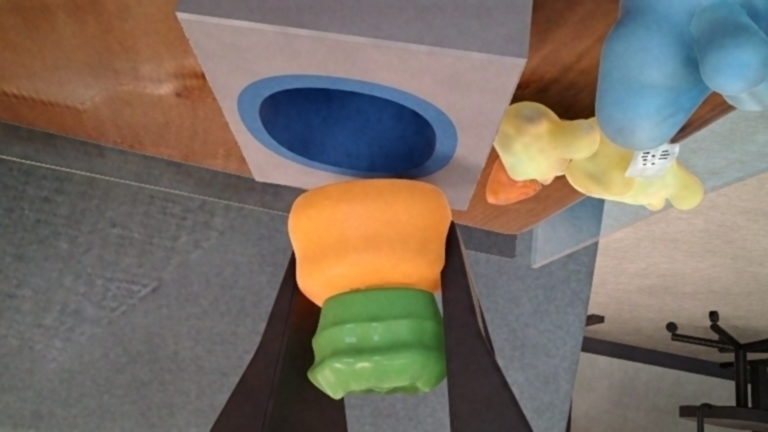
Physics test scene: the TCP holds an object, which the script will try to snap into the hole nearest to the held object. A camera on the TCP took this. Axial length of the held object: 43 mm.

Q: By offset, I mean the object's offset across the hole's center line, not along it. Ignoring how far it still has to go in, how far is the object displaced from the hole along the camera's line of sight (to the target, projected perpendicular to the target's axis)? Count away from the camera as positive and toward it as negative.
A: +13.7 mm

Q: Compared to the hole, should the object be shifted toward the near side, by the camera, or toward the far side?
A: Toward the near side, 13.7 mm.

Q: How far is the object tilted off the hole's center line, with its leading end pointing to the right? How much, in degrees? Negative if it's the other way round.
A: -12

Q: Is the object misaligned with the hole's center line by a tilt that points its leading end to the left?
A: Yes

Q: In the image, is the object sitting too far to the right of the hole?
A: Yes

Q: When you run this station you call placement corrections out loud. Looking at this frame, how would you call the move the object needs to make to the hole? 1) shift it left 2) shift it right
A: 1
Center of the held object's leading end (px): (369, 205)
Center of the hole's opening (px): (348, 134)
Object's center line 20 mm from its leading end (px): (375, 289)
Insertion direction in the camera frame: [0.15, -0.94, 0.32]
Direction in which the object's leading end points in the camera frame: [-0.06, -0.95, 0.31]
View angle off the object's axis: 71°
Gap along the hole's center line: 10.4 mm
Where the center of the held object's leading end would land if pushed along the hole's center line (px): (376, 165)
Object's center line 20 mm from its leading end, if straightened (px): (356, 288)
